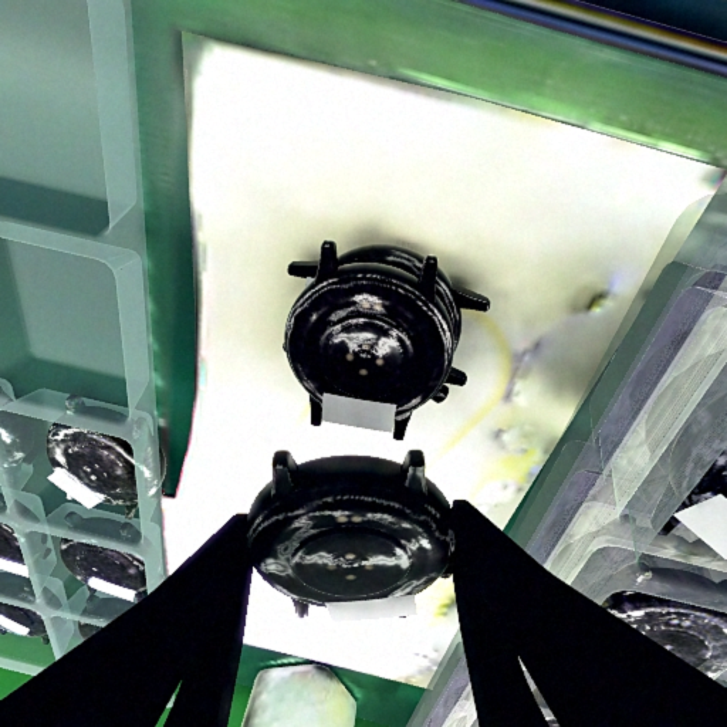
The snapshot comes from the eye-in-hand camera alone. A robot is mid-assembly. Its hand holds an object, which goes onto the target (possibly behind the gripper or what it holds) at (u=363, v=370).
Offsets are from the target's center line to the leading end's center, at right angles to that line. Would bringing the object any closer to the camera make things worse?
No
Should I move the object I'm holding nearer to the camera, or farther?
I should move it nearer.
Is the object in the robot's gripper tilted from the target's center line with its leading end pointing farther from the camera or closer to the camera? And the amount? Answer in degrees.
Closer, 3°
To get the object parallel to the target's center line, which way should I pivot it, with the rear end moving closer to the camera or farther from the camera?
Closer
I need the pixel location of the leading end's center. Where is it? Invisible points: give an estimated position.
(351, 517)
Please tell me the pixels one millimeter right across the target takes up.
3.9
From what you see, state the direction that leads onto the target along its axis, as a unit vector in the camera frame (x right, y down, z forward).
[0.13, -0.51, 0.85]
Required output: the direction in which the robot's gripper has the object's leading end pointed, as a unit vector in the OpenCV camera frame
[-0.01, -0.59, 0.81]
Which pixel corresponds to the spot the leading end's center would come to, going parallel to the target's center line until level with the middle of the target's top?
(368, 431)
